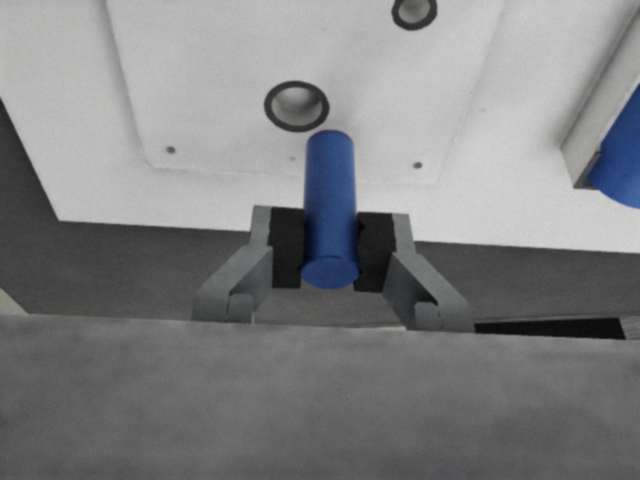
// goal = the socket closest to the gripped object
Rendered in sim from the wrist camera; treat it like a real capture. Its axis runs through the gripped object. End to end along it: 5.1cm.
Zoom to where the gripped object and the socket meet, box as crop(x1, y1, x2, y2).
crop(220, 50, 510, 340)
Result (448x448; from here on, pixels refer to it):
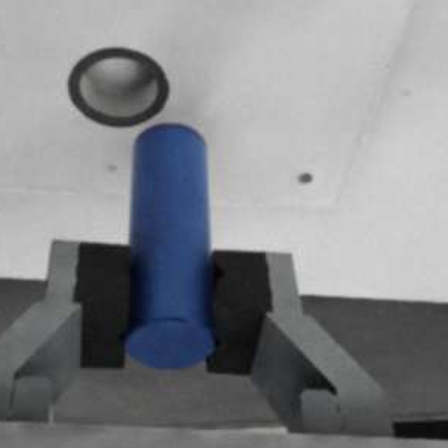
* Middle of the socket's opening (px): (118, 89)
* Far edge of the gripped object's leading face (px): (168, 177)
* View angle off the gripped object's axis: 43°
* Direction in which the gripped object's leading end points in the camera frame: [0.01, -0.79, 0.62]
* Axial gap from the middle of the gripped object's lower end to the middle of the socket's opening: 12.3 mm
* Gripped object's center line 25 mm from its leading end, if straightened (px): (169, 240)
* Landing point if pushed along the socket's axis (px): (170, 111)

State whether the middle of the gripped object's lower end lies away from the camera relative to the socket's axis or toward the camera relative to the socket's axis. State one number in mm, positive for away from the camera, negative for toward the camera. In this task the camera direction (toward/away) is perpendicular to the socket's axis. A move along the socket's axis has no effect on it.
5.5

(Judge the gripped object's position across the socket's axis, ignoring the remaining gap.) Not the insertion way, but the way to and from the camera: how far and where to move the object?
5.5 mm closer to the camera

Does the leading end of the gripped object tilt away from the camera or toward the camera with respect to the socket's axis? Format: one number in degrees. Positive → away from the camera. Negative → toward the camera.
1
